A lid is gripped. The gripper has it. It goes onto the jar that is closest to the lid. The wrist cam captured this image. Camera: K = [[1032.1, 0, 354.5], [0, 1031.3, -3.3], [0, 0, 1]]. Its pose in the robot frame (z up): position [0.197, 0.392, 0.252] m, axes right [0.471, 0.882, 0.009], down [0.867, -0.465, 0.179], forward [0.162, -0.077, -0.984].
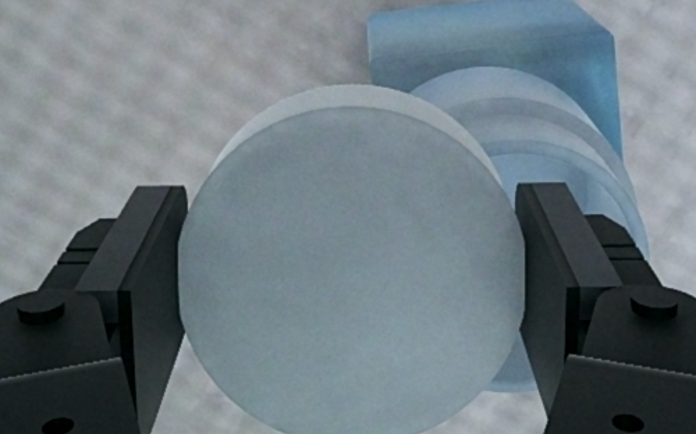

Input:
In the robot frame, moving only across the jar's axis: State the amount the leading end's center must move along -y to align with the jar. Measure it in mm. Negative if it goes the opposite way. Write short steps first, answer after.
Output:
Move right ≈ 24.8 mm, along [0.29, 0.96, 0.00]
Move to the far side ≈ 13.5 mm, along [0.96, -0.29, 0.00]
y: 24.8 × 0.96 + 13.5 × -0.29 = 19.9 mm
Final answer: -19.9
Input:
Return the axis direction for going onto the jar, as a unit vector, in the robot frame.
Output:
[0.00, 0.00, -1.00]
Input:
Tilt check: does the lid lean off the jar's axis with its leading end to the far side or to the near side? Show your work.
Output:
If it were straight, the lid would be seen about 23° from end-on
It's seen about 19° from end-on
Its rear end leans 23 - 19 = 4° to the near side, so its leading end points to the far side
Final answer: far side
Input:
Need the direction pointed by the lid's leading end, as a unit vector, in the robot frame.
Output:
[0.08, -0.01, -1.00]
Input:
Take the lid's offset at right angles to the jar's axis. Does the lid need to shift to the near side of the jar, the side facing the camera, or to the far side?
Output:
far
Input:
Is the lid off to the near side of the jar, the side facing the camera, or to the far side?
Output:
near
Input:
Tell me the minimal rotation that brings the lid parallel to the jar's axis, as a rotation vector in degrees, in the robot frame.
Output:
[1, 4, 0]
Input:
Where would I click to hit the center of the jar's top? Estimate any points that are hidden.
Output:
[515, 271]
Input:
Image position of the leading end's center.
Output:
[353, 238]
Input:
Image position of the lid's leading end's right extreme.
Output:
[509, 208]
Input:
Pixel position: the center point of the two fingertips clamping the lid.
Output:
[351, 256]
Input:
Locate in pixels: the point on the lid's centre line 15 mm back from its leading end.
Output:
[351, 273]
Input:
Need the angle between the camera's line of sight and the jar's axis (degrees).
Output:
27°
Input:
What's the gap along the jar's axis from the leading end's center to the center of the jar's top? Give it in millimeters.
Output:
5.5 mm
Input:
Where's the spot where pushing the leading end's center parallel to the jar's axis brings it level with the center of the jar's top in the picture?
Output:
[352, 224]
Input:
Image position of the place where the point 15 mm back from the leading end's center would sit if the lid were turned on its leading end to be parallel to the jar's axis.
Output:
[353, 280]
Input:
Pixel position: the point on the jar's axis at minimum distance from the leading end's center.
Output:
[520, 285]
